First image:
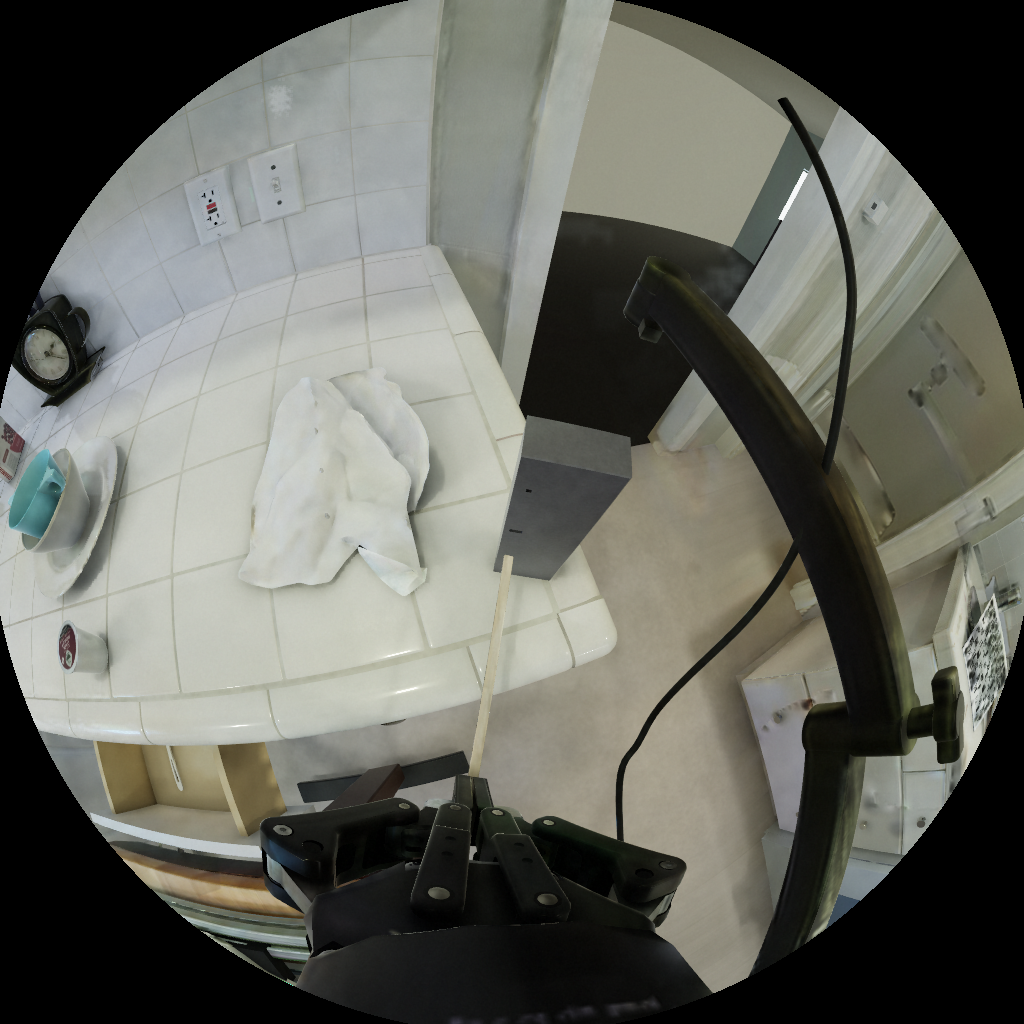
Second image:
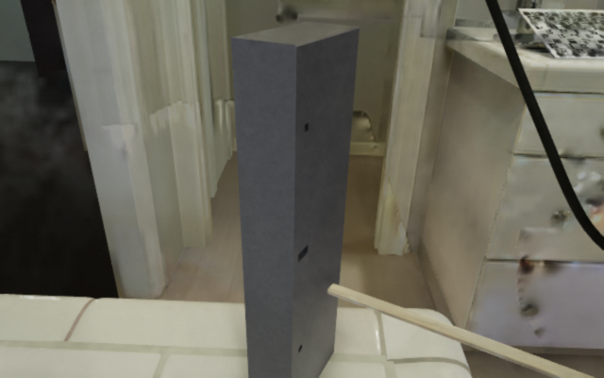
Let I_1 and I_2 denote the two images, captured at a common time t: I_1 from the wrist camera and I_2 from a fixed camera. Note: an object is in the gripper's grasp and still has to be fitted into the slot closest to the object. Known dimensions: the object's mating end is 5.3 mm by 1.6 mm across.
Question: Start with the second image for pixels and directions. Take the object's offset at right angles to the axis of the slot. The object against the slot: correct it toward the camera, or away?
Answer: toward the camera
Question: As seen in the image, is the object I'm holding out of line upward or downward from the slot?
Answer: downward
